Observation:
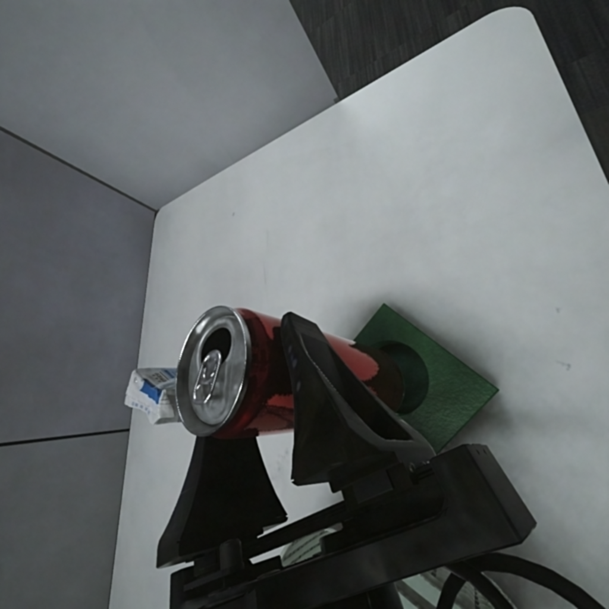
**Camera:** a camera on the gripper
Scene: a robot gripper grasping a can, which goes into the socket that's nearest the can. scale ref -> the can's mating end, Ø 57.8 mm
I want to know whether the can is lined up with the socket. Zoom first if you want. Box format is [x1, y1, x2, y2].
[200, 250, 520, 570]
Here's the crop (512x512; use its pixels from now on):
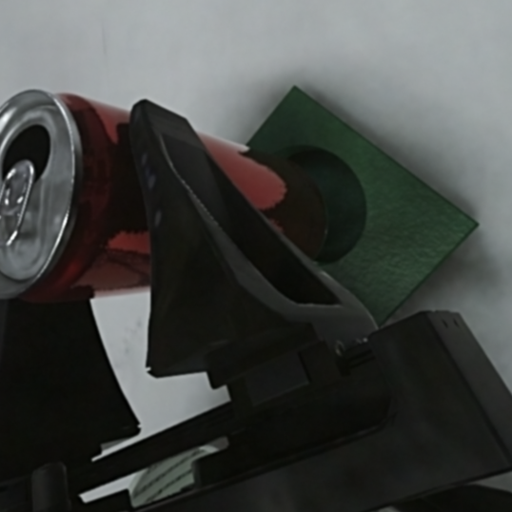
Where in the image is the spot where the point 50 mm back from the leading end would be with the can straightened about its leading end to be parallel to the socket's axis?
(238, 217)
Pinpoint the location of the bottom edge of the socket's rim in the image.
(307, 267)
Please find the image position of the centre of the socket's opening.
(302, 204)
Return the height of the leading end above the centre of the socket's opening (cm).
0.6 cm
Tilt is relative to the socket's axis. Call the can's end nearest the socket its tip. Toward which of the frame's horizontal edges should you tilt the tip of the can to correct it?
Toward the top edge
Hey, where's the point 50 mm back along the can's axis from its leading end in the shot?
(219, 210)
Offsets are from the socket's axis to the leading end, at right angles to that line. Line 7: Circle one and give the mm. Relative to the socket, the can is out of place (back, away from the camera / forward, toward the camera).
Back, away from the camera, 12 mm
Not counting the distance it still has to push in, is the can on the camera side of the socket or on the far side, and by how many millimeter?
On the far side, 12 mm.
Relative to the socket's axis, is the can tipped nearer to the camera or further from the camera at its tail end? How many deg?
Further, 10 degrees
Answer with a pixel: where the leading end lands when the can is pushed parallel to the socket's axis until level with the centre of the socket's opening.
(281, 216)
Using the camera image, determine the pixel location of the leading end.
(277, 216)
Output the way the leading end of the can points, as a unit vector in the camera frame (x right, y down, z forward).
[0.66, 0.25, 0.71]
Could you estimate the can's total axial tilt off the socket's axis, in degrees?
10 degrees
